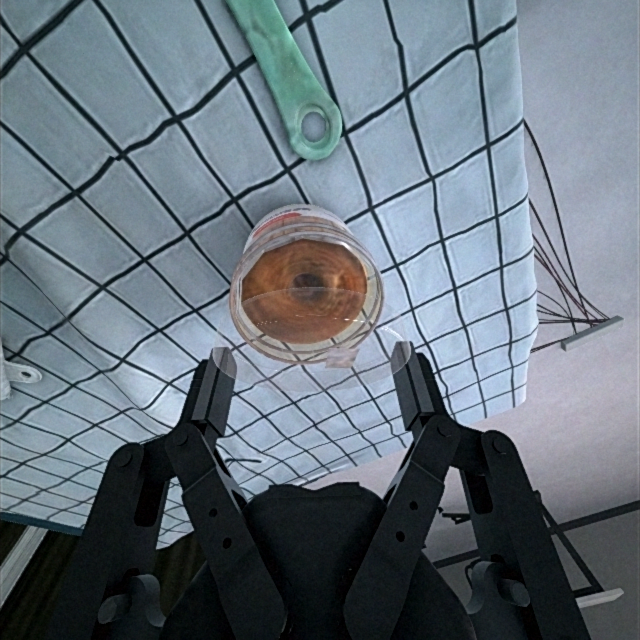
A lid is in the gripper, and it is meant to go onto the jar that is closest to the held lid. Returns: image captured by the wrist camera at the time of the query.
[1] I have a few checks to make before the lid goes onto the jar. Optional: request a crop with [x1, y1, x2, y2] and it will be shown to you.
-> [210, 160, 490, 440]
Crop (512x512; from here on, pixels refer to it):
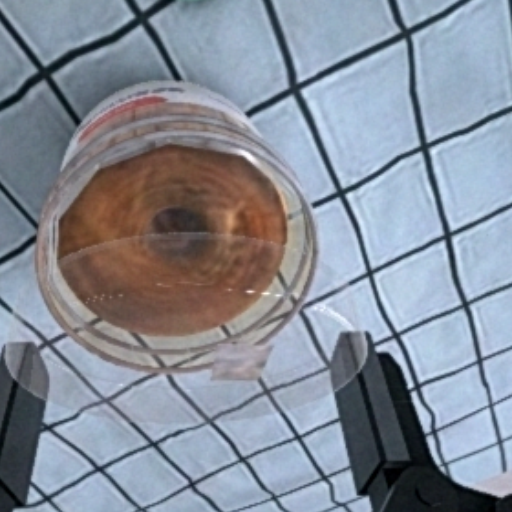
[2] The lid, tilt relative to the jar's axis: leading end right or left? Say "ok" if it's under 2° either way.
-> Right
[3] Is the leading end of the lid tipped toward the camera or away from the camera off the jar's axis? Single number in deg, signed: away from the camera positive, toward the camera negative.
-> -23
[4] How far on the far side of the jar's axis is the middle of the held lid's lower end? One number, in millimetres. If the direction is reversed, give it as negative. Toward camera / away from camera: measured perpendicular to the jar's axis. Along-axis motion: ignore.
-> 3.5
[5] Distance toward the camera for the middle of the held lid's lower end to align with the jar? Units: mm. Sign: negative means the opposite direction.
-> 3.5
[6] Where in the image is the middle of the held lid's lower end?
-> (187, 333)
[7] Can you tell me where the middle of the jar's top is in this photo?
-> (182, 273)
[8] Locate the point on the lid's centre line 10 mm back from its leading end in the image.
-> (188, 370)
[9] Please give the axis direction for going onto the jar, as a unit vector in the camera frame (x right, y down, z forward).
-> [-0.12, -0.58, 0.81]
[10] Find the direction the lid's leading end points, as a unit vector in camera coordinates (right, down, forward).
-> [-0.03, -0.86, 0.51]
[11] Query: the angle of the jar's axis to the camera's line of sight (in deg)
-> 33°
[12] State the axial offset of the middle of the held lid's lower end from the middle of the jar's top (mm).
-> 23.0 mm
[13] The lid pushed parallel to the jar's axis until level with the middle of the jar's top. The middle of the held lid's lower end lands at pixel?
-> (180, 284)
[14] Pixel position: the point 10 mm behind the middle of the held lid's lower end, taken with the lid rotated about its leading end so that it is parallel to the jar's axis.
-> (191, 360)
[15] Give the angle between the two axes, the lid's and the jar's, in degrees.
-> 24°
